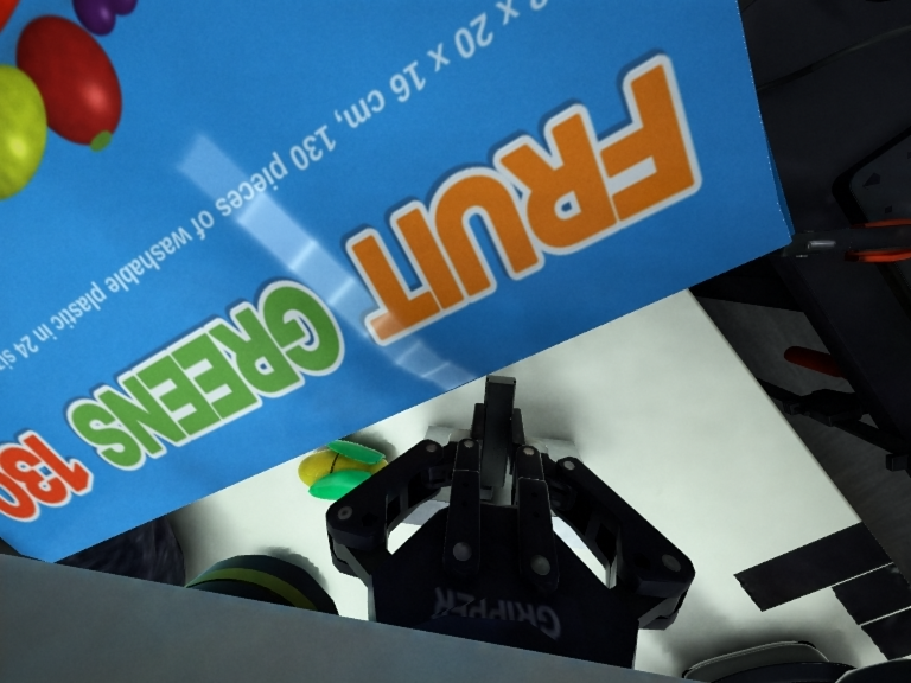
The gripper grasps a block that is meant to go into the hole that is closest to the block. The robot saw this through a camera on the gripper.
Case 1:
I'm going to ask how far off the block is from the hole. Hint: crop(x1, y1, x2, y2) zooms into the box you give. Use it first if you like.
crop(420, 370, 570, 520)
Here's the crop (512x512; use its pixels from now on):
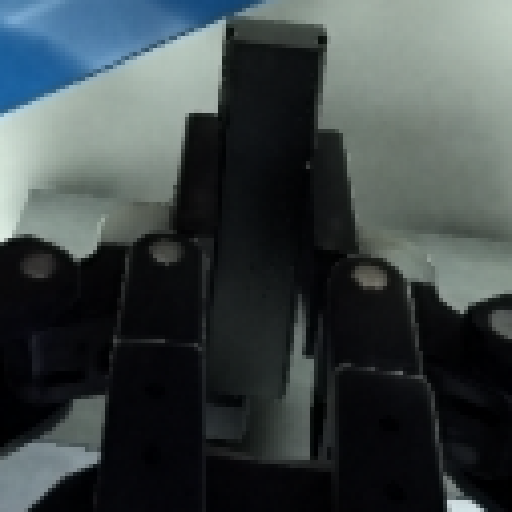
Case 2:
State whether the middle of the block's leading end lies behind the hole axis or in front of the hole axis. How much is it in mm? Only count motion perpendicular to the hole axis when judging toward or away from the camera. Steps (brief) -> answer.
Leading end at (240,368), hole at (193,395)
Gap along the axis ≈ 5.8 mm
Pushed straight in, it lands at (237,393)
Its miss has a component of 8.5 px away from the viewer
Scale that way ≈ 3.6 px/mm
Offset = 8.5 / 3.6 = 2.4 mm
So: behind, 2.4 mm
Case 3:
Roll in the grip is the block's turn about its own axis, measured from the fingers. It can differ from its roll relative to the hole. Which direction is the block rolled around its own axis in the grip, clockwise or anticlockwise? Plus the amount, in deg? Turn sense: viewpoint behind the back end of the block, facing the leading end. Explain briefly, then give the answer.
Across its leading end, its midline runs from (191,360) to (289,375)
Square in the fingers, that would run from (191,361) to (289,374)
So it's rolled about 1° clockwise
So: clockwise, 1°
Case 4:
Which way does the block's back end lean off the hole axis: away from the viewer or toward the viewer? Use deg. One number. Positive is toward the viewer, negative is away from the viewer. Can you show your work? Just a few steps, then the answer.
Leading end at (240,368)
50 mm back along its center line: (265,125)
If it were straight, that would be at (263,132)
The difference has a component of 7.3 px away from the viewer
At about 2.46 px/mm, that's 7.3 / 2.46 = 3.0 mm
Its back end leans asin(3.0 / 50) = 3° that way, so its leading end points toward the viewer
So: -3
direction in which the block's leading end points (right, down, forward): [-0.07, 0.98, 0.19]
